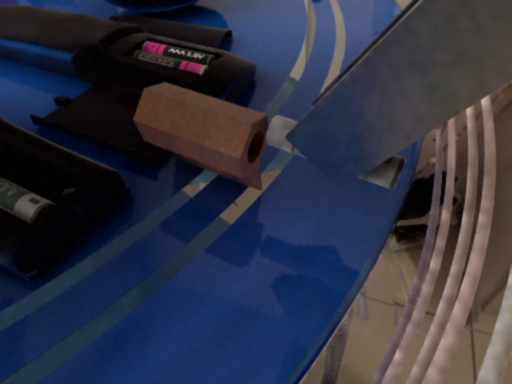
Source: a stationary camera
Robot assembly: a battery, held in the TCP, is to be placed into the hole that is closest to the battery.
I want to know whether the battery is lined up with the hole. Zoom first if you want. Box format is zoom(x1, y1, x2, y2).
zoom(210, 60, 320, 170)
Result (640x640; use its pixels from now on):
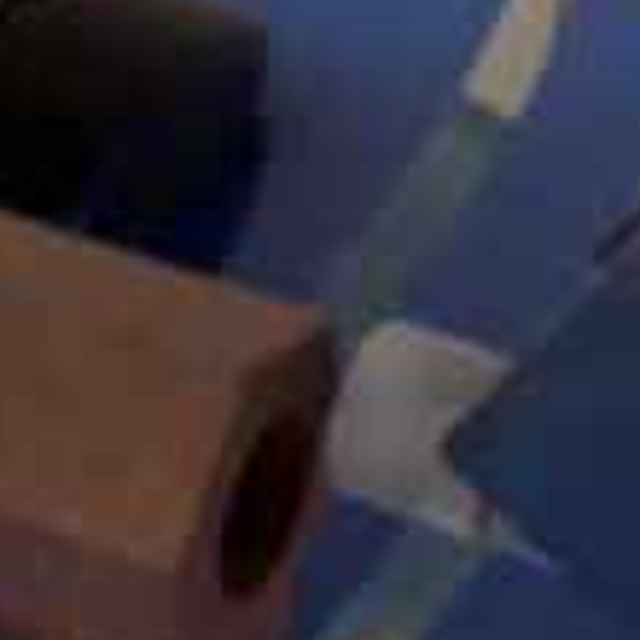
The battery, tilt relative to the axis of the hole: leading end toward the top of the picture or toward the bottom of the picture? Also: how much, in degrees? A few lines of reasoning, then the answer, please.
Leading end at (344, 398)
10 mm back along its center line: (502, 454)
If it were straight, that would be at (502, 450)
The difference has a component of 3.5 px toward the bottom of the picture
At about 17.89 px/mm, that's 3.5 / 17.89 = 0.2 mm
Its rear end leans asin(0.2 / 10) = 1° that way, so its leading end points toward the top of the picture
=> up, 1 degree
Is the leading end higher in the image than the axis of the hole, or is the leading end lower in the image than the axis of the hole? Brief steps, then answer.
Leading end at (344, 398), hole at (266, 505)
Gap along the axis ≈ 1.9 mm
Pushed straight in, it lands at (315, 389)
Its miss has a component of 126.1 px toward the top of the picture
Scale that way ≈ 17.36 px/mm
Offset = 126.1 / 17.36 = 7.3 mm
=> higher
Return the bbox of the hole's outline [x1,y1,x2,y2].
[218, 406, 313, 602]
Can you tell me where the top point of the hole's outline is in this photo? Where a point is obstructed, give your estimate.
(299, 407)
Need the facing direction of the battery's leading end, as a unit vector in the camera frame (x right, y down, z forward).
[-0.89, -0.36, 0.29]
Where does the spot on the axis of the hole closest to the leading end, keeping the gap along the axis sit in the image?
(295, 515)
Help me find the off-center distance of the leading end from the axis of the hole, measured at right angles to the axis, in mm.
7.4 mm
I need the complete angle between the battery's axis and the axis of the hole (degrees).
2 degrees
